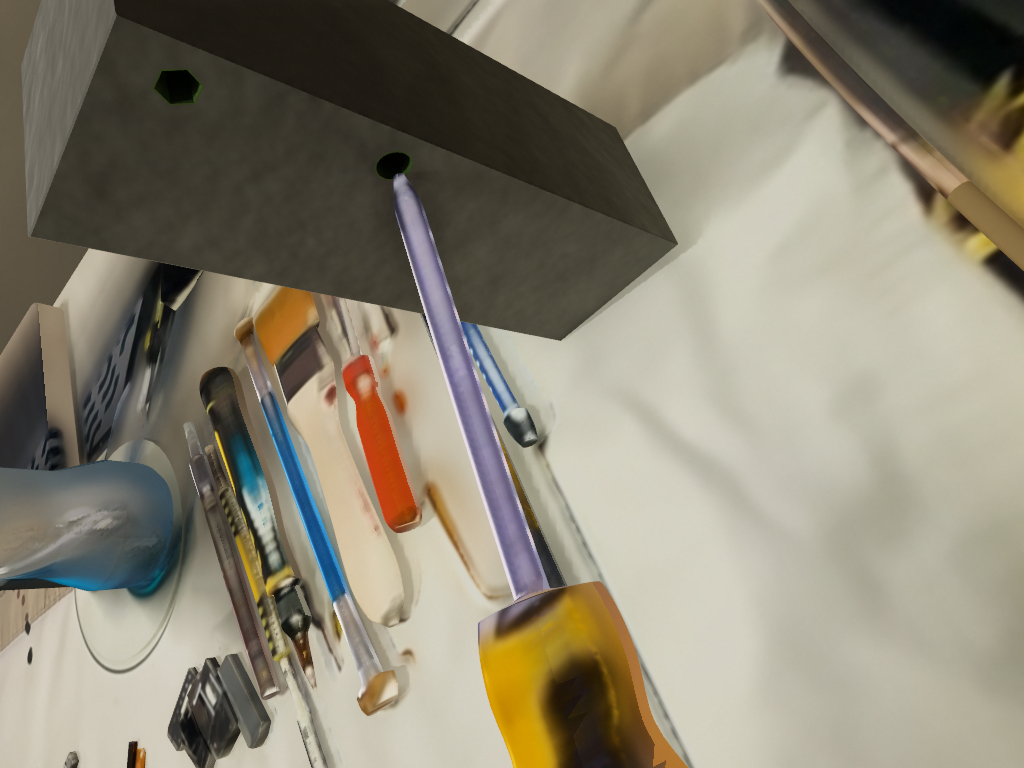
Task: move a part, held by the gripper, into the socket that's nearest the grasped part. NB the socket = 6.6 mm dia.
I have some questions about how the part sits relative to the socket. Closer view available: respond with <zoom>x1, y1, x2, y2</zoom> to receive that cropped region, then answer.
<zoom>290, 100, 500, 310</zoom>
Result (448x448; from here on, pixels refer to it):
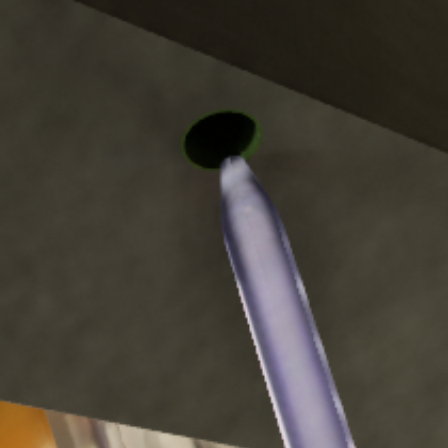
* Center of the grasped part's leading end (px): [233, 164]
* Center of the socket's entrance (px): [222, 140]
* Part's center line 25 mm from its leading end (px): [306, 396]
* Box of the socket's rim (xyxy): [184, 111, 259, 169]
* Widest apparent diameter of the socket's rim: 77 px
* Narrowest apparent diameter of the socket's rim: 55 px
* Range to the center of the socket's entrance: 14.2 cm
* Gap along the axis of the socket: 1.0 mm
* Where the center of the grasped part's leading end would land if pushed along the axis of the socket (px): [230, 156]
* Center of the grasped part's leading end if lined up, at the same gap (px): [225, 149]

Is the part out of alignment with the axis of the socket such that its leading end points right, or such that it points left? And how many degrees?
Right, 1 degree

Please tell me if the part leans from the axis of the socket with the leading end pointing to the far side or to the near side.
Near side

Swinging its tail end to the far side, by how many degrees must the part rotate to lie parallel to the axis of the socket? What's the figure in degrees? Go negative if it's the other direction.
-2

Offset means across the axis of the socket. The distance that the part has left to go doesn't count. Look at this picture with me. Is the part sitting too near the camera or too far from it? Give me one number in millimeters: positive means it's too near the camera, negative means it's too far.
-2.1 mm
